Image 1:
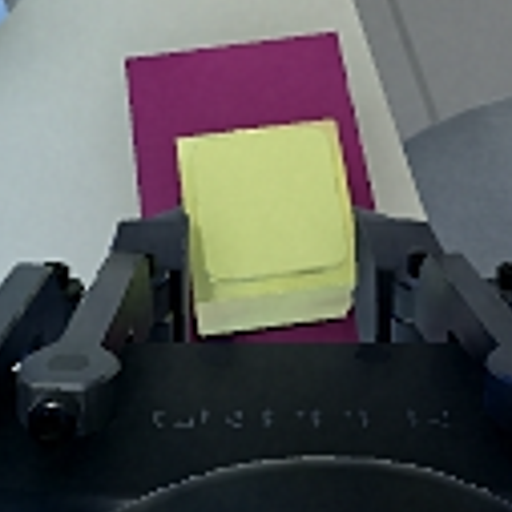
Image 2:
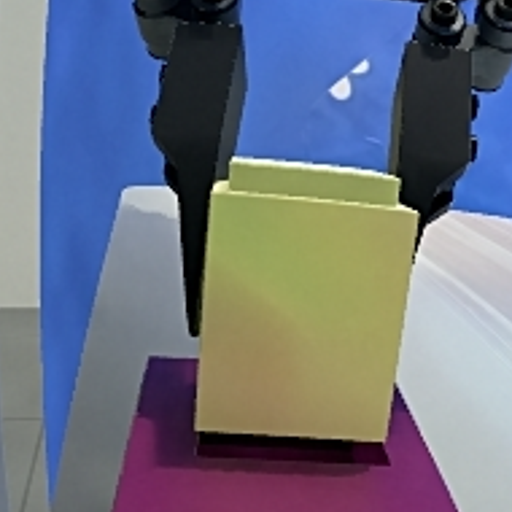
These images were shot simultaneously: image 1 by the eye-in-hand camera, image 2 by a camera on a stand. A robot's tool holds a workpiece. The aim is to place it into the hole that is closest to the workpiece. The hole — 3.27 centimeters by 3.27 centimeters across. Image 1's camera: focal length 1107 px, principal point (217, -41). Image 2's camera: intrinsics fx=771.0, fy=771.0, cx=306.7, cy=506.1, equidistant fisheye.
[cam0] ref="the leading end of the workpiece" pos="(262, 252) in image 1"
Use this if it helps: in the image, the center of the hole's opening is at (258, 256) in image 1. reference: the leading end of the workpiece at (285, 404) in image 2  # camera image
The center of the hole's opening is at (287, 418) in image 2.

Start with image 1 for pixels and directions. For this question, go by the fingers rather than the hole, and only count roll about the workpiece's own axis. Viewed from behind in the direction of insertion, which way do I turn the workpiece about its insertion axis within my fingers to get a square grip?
Clockwise
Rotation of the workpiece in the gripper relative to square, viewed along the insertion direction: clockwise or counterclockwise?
Counterclockwise
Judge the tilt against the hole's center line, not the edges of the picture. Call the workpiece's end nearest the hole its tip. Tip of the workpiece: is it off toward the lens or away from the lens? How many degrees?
Away from the lens, 5°
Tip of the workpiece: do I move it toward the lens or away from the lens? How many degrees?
Toward the lens, 5°
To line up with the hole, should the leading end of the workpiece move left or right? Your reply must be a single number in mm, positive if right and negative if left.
-1
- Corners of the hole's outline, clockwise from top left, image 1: (177, 196), (317, 177), (345, 320), (194, 342)
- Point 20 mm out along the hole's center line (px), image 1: (260, 227)
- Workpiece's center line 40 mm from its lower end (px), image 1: (268, 205)
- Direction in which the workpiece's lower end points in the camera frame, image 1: [0.01, 0.46, 0.89]
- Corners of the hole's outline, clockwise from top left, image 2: (200, 378), (361, 388), (391, 465), (195, 456)
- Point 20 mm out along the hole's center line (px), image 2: (299, 314)
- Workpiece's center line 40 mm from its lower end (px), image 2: (308, 183)
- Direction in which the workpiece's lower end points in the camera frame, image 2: [-0.10, 0.89, 0.45]
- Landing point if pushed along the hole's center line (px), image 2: (283, 417)
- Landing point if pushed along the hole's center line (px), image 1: (261, 256)
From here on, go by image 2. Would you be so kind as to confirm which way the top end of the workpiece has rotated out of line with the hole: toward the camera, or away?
Away
